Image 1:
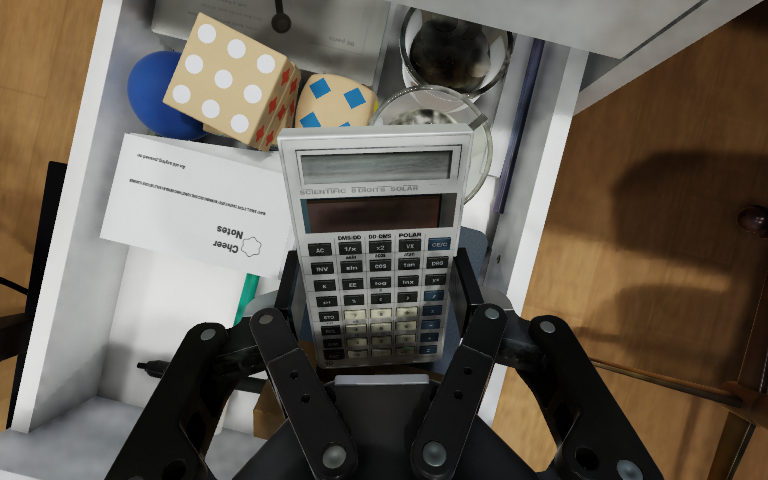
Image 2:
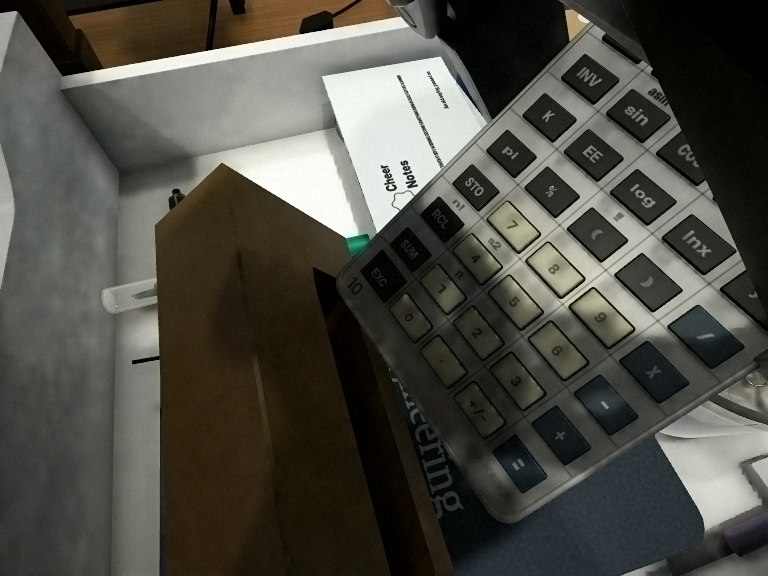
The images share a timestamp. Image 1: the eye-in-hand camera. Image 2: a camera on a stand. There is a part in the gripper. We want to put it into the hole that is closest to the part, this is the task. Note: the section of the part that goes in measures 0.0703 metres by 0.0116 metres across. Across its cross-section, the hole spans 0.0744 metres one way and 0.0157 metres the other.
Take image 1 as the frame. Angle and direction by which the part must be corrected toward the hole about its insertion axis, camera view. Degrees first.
12° clockwise
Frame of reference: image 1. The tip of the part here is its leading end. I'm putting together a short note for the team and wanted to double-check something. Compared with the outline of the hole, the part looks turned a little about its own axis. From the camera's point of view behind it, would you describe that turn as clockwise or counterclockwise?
Counterclockwise
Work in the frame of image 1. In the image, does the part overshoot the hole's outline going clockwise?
No.
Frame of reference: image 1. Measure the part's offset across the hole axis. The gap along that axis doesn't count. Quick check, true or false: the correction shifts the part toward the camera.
True
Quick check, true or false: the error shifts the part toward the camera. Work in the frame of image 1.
False
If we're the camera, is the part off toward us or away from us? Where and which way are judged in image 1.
away from us
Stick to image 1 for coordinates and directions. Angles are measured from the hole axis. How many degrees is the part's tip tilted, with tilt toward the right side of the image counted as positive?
11°
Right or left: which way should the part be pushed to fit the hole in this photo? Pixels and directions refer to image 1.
It should be pushed to the right.
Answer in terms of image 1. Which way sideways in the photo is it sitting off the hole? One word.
left
